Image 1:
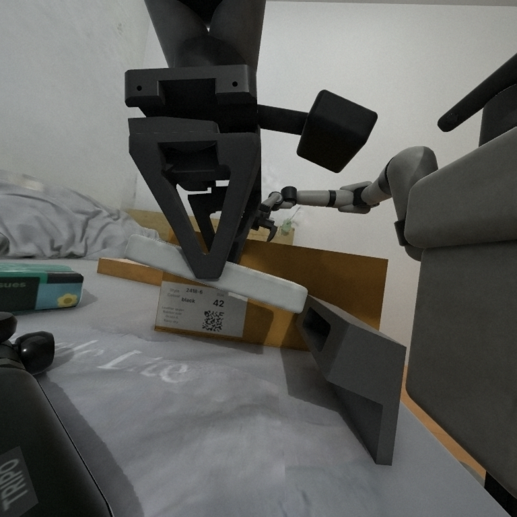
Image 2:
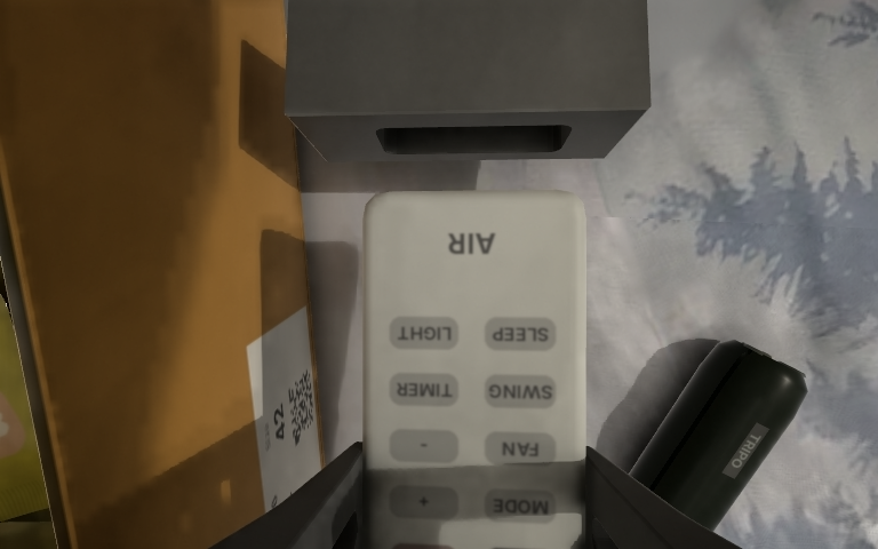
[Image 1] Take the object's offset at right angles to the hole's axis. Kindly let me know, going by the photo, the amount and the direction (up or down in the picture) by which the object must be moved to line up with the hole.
Down, 15.3 mm
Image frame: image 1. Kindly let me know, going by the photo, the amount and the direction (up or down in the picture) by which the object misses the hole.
Up, 15.3 mm
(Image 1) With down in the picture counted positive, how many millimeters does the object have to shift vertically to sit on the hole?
15.3 mm
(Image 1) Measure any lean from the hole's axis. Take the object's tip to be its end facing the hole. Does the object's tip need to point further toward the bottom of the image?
Yes
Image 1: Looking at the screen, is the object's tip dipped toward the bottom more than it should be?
No
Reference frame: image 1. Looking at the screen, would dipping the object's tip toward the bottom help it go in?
Yes
